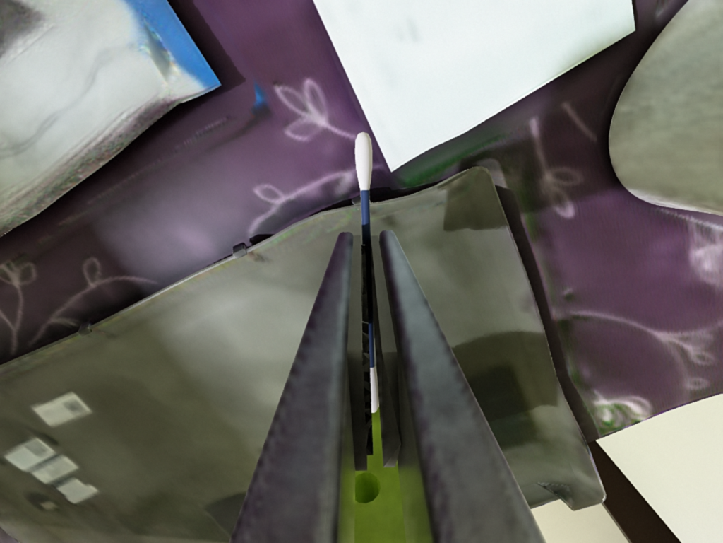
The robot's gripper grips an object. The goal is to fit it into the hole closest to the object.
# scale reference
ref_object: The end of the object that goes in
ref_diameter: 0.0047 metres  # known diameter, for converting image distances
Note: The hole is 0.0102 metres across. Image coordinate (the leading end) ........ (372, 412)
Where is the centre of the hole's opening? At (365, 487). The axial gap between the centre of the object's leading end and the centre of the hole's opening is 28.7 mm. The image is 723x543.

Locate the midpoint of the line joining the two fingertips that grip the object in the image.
(367, 274)
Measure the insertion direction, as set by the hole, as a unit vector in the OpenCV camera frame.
[0.12, 0.94, 0.33]
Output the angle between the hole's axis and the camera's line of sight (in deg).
37
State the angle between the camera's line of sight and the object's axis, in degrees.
57
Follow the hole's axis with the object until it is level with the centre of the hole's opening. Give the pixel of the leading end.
(382, 479)
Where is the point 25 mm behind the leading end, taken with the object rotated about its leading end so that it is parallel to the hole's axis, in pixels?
(362, 341)
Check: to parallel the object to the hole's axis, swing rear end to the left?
Yes
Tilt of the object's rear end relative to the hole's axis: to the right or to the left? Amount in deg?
6° right
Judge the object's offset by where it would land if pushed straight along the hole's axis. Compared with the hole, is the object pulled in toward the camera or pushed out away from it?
Pushed out
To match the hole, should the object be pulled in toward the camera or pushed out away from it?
Pulled in
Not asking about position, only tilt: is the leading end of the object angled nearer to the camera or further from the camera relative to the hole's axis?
Nearer
